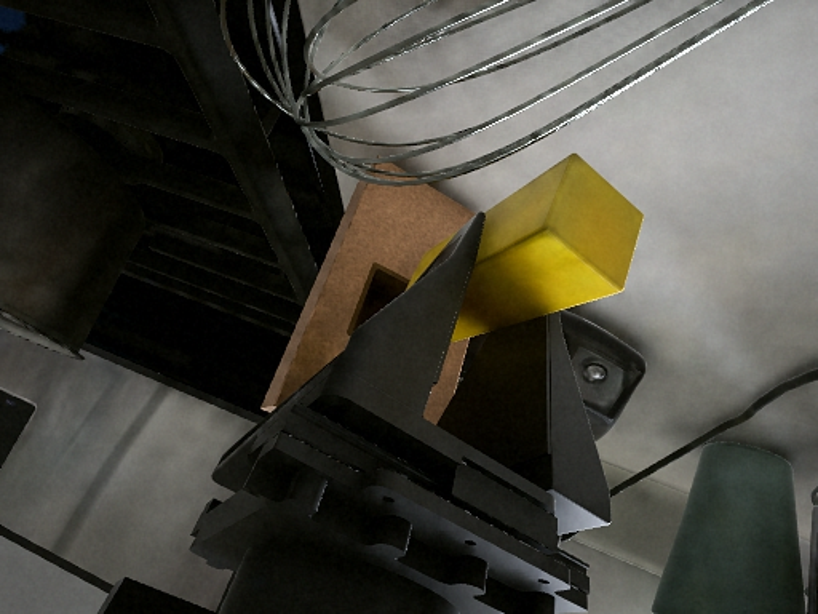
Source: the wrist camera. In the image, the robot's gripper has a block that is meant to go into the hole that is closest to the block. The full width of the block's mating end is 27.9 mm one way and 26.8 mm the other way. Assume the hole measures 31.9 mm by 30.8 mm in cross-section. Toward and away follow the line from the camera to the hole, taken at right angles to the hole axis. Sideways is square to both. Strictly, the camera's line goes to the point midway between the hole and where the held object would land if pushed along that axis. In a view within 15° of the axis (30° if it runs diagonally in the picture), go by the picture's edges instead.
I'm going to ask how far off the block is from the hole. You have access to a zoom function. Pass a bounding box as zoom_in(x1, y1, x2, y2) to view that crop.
zoom_in(340, 90, 760, 510)
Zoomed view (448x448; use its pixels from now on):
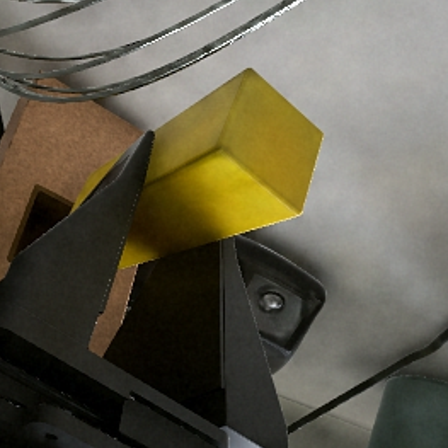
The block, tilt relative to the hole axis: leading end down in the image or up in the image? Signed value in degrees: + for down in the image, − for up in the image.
-1
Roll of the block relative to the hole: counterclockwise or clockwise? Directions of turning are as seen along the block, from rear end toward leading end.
Clockwise
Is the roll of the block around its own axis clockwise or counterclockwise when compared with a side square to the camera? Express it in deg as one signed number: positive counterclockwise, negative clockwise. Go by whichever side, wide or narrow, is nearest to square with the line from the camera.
+34
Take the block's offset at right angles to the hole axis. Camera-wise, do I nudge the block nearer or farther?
nearer
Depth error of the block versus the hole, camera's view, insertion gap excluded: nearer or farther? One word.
farther
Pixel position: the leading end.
x=104, y=221
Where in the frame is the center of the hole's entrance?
x=60, y=239
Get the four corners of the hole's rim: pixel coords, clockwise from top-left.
x=38, y=189, x=103, y=223, x=83, y=289, x=12, y=257
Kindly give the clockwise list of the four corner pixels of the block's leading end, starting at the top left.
x=89, y=173, x=144, y=213, x=119, y=270, x=59, y=230
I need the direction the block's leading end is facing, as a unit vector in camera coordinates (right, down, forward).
[-0.45, 0.22, 0.87]
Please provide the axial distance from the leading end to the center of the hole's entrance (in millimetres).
20.3 mm
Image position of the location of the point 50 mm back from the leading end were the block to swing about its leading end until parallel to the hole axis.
x=188, y=179
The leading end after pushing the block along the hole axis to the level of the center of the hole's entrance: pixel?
x=80, y=233
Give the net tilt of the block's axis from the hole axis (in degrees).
1°
